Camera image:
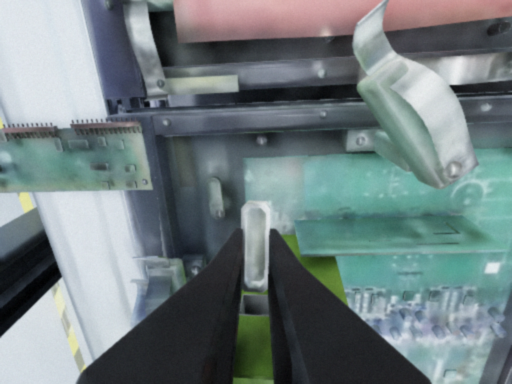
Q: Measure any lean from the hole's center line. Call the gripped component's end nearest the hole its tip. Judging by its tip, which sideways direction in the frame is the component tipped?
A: Left
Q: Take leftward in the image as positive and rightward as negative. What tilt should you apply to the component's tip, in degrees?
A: -4°
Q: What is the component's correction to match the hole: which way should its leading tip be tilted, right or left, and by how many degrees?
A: Right, 4 degrees
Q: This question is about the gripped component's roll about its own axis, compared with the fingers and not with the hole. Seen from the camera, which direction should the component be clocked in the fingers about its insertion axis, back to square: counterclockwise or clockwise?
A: counterclockwise
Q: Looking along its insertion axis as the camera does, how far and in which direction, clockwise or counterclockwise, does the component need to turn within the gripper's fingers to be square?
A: It needs to turn 5° counterclockwise in the fingers.
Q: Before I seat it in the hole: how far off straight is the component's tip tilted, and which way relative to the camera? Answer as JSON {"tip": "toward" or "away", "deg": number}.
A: {"tip": "toward", "deg": 15}
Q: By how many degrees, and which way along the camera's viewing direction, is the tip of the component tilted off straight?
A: 15° toward the camera
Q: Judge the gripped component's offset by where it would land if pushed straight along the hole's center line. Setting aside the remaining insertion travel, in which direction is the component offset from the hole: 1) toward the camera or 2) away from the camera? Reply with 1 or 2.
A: 1
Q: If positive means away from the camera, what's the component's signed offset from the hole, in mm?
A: -2.7 mm
